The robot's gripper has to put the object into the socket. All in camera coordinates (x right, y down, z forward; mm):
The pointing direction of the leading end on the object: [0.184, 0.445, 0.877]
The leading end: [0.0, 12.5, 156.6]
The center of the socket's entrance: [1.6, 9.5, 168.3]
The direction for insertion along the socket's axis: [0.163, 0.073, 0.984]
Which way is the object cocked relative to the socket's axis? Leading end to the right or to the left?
right

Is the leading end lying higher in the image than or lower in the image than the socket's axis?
lower

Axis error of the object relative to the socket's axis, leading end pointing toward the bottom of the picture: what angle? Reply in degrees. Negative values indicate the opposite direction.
+22.3
